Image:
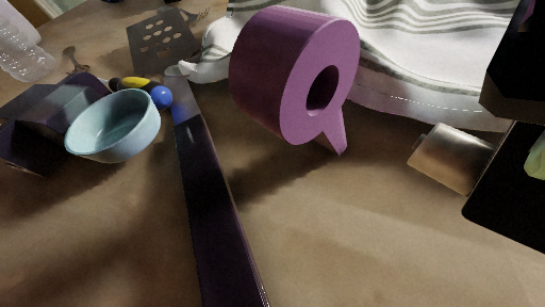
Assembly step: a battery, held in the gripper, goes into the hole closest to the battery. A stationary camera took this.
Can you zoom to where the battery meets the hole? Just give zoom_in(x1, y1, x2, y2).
zoom_in(250, 0, 490, 240)
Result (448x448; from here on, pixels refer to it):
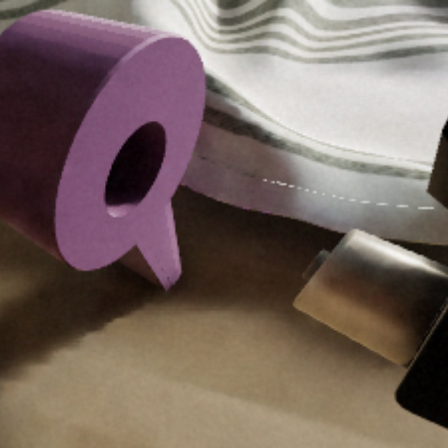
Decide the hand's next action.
It's lined up and straight, so guide it straight in.
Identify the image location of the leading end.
(311, 263)
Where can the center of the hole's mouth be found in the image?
(136, 172)
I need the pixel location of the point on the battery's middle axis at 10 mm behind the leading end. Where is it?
(383, 298)
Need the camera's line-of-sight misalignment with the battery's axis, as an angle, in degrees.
89 degrees
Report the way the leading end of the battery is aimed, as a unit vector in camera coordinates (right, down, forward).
[-0.68, -0.54, 0.50]
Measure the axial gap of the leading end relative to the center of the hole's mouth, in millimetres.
34.9 mm
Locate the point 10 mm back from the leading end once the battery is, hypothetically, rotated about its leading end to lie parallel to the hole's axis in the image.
(384, 297)
